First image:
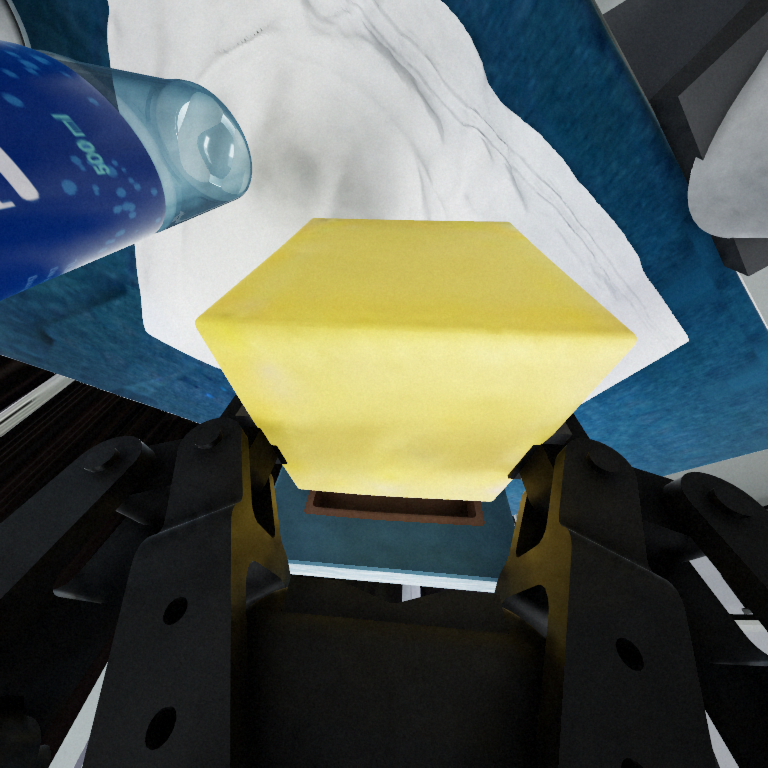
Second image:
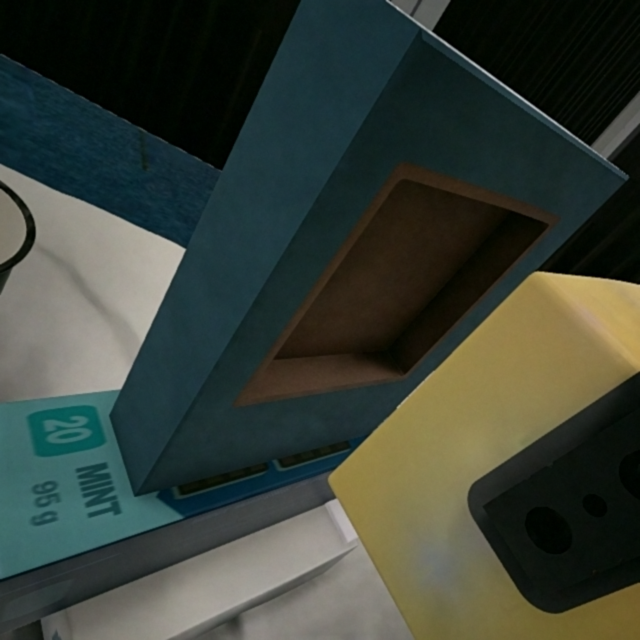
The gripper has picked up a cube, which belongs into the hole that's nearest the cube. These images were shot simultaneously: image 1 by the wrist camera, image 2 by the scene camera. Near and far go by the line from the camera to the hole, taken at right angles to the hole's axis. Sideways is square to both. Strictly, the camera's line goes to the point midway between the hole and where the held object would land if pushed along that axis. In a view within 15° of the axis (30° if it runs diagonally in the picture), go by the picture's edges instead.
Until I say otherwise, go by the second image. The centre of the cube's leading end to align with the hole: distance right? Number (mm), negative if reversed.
-7
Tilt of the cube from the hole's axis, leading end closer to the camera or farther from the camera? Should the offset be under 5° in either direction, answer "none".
none
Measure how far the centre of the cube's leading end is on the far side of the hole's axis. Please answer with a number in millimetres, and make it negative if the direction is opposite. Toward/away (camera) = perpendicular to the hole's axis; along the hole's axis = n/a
-3
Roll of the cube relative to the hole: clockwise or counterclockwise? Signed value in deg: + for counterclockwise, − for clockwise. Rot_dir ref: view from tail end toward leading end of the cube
0
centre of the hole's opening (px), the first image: (396, 441)
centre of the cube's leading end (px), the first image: (396, 418)
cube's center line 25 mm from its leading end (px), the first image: (399, 379)
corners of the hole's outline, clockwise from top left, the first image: (342, 389), (455, 395), (477, 519), (311, 507)
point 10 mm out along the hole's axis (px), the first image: (396, 431)
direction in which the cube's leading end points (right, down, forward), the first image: [0.00, 0.70, 0.71]
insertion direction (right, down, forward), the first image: [0.01, 0.71, 0.71]
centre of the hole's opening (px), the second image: (404, 308)
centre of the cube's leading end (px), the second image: (491, 376)
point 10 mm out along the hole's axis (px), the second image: (423, 333)
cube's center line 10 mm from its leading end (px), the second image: (517, 408)
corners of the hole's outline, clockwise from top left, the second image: (403, 173), (551, 223), (404, 375), (243, 399)
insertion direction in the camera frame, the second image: [-0.47, -0.73, 0.49]
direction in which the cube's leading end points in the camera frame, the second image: [-0.47, -0.73, 0.49]
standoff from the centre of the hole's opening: 31 mm
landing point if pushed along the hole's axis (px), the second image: (420, 289)
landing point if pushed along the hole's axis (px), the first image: (395, 453)
